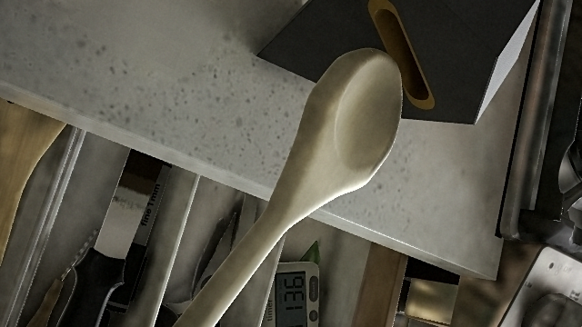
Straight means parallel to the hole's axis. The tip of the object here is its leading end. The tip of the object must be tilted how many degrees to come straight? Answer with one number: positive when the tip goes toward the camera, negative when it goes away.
+9°

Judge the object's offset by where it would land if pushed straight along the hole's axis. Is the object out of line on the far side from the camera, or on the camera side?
On the far side from the camera, 2.2 mm.

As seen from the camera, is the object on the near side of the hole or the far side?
far

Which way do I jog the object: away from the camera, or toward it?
toward
